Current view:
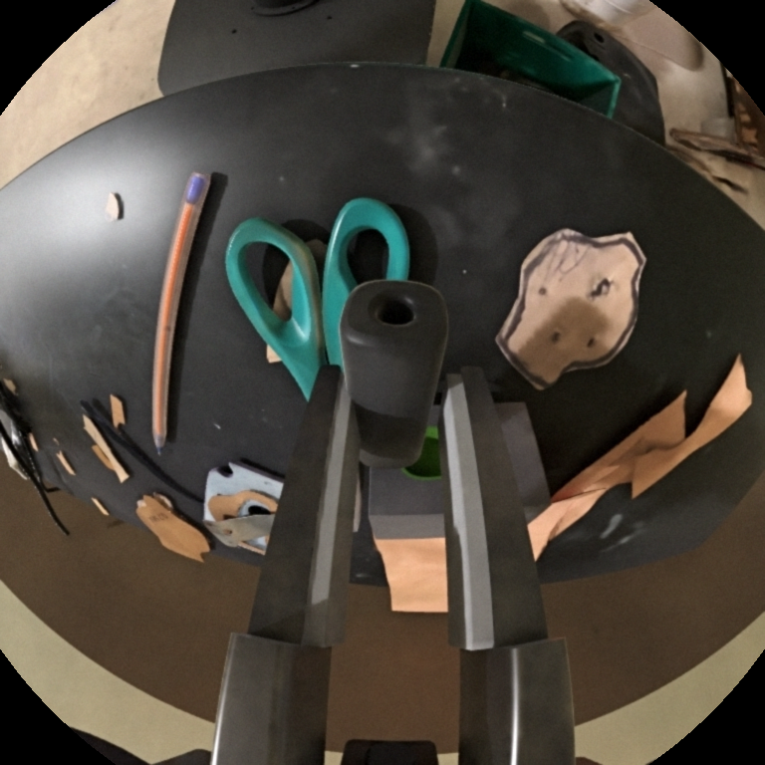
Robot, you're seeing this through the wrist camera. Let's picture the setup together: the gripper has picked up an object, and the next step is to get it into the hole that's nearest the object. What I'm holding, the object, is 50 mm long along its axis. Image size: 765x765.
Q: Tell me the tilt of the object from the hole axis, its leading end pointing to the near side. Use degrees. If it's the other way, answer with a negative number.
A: -5

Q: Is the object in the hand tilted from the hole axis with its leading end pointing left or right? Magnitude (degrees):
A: 4° left

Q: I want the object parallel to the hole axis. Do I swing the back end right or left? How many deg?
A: 4° left

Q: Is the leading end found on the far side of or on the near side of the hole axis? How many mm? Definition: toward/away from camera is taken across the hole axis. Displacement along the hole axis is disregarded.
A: 7 mm to the near side

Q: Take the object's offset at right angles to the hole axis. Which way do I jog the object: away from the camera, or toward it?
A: away

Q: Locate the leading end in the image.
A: (388, 441)

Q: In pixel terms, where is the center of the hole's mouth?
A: (431, 451)

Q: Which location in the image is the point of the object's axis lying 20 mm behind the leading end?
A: (391, 404)

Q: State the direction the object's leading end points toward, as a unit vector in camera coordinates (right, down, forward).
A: [-0.02, 0.57, 0.82]

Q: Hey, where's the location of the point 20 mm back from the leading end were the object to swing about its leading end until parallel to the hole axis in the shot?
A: (385, 397)

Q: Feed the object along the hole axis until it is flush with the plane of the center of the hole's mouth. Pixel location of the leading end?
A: (390, 467)
